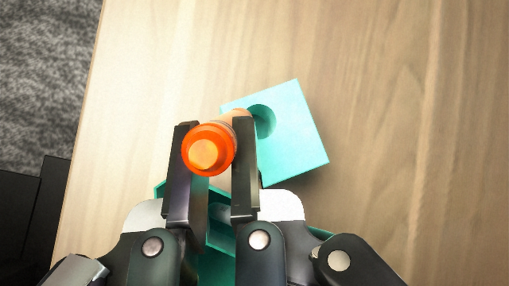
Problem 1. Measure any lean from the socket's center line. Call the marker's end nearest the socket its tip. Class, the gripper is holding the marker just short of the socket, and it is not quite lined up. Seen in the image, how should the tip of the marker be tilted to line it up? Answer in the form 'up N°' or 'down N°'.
down 11.9°
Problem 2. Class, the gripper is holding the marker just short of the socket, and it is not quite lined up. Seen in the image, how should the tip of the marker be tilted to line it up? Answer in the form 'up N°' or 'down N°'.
down 11.9°
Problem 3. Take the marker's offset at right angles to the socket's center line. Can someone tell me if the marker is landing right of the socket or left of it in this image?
It's landing left of it.
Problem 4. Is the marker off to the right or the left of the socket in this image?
The left
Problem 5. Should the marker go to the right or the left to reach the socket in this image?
The right
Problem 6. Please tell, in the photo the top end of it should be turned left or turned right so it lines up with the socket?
right
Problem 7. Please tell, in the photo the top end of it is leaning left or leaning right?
left
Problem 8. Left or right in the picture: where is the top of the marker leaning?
Left
